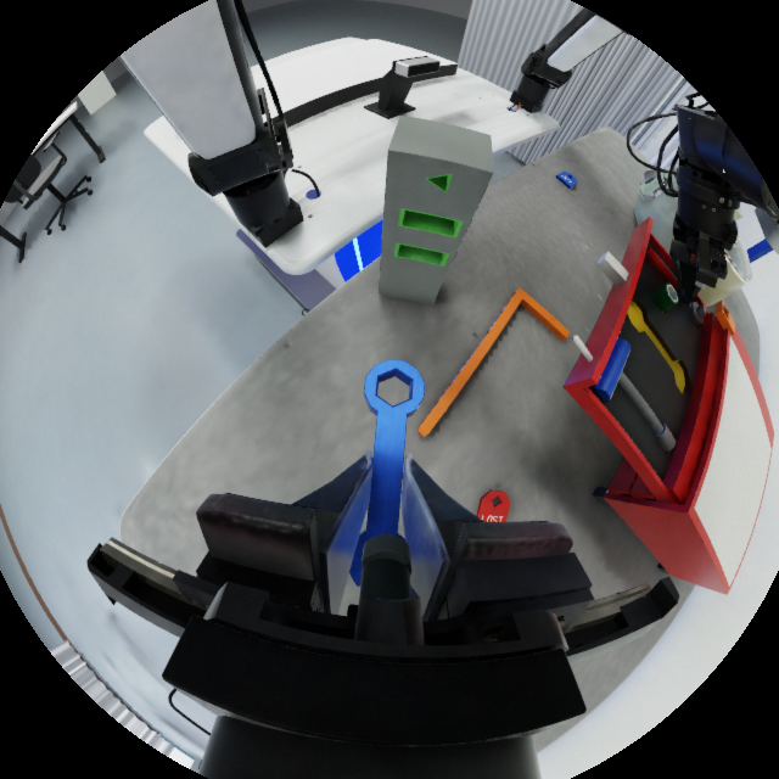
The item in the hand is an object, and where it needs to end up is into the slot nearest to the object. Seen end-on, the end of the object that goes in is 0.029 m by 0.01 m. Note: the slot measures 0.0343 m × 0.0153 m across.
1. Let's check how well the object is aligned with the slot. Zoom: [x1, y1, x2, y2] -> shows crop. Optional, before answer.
[190, 120, 630, 560]
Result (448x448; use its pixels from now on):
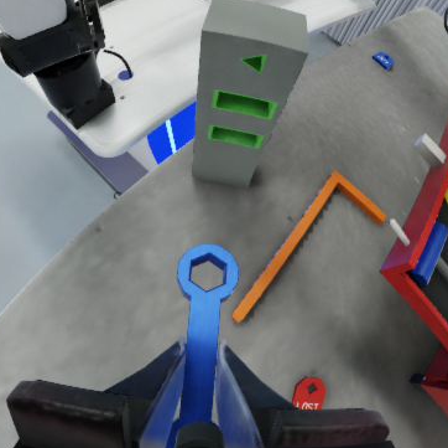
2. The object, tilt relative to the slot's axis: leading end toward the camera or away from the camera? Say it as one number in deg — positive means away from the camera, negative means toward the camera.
9
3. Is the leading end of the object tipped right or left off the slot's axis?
Left
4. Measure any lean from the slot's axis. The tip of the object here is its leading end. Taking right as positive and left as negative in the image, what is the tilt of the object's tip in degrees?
-5°
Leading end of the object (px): [209, 248]
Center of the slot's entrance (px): [243, 104]
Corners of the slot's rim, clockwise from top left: [218, 91], [273, 103], [267, 117], [215, 107]
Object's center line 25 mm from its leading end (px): [205, 296]
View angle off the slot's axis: 47°
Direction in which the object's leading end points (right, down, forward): [0.09, -0.94, 0.33]
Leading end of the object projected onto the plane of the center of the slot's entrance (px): [234, 103]
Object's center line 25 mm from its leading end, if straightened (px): [201, 297]
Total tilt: 10°
